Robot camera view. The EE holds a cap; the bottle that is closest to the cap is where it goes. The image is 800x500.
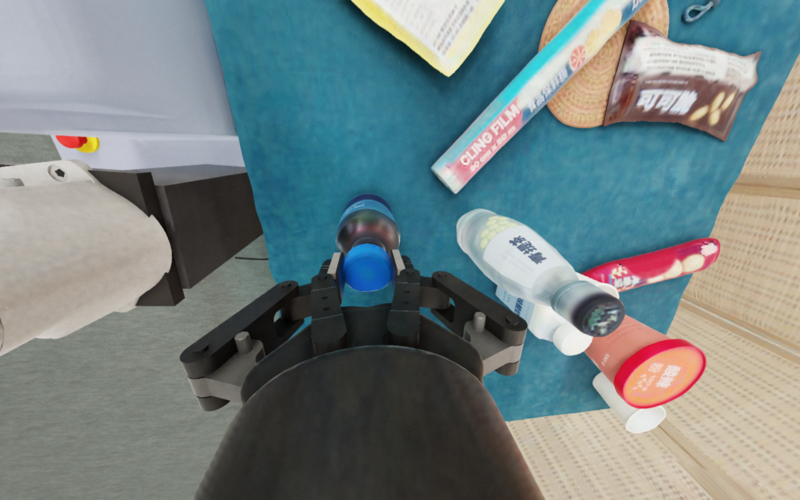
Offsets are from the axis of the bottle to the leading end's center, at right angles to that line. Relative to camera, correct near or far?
Far
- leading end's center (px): (367, 264)
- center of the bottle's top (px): (368, 258)
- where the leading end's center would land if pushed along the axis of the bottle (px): (367, 256)
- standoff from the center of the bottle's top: 14.7 mm
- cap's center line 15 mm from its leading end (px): (367, 275)
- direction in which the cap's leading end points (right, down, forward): [-0.11, -0.47, 0.88]
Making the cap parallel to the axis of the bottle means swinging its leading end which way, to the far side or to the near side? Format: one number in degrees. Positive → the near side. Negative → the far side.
-7
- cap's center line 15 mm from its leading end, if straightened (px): (367, 273)
